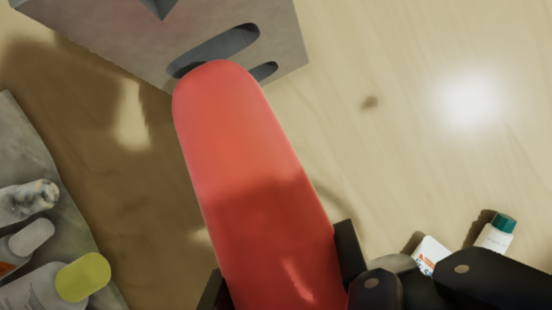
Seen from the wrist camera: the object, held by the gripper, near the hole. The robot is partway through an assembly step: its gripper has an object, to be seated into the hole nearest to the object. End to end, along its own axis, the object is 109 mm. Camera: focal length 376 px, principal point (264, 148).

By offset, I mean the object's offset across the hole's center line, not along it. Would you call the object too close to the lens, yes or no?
Yes
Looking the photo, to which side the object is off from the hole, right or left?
Left
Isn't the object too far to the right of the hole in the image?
No
